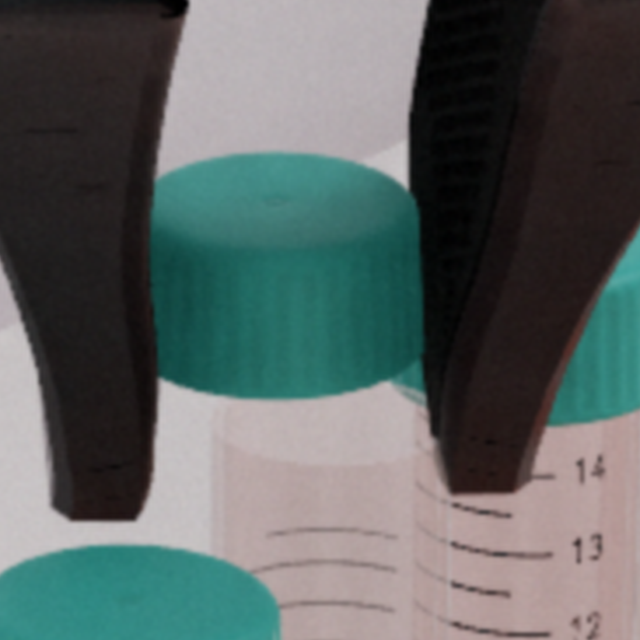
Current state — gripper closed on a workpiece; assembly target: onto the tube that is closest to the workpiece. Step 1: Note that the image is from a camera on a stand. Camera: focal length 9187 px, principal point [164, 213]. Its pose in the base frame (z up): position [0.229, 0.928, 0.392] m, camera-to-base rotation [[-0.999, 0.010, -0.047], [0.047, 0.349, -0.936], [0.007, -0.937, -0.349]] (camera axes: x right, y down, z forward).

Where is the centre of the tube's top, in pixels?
[331, 420]

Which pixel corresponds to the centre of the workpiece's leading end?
[275, 341]

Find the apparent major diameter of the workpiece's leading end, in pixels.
302 px

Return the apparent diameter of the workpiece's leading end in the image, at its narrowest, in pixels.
119 px

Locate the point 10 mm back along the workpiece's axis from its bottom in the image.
[275, 209]

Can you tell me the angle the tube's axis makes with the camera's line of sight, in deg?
68 degrees

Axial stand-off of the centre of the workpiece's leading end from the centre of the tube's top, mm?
3 mm

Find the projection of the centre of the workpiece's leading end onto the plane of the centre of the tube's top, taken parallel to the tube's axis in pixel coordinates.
[275, 380]

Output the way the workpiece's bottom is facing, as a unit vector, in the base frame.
[-0.01, -0.04, -1.00]

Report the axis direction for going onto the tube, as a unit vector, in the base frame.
[0.00, 0.00, -1.00]

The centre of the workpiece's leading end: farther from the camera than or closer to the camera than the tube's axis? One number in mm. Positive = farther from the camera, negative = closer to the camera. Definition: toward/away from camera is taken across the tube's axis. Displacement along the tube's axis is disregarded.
7

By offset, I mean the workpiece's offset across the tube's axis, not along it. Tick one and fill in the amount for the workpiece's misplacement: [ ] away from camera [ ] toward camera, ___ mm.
Away from camera, 7 mm

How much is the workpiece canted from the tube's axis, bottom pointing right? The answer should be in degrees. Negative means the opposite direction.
1

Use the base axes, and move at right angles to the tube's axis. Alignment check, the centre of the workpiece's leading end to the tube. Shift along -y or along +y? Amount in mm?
+y, 8 mm

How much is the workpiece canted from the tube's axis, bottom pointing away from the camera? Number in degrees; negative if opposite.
2

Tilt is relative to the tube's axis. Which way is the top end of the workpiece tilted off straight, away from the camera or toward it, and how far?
Toward the camera, 2 degrees

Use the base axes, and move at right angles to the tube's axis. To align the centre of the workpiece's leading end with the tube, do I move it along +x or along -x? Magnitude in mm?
-x, 3 mm
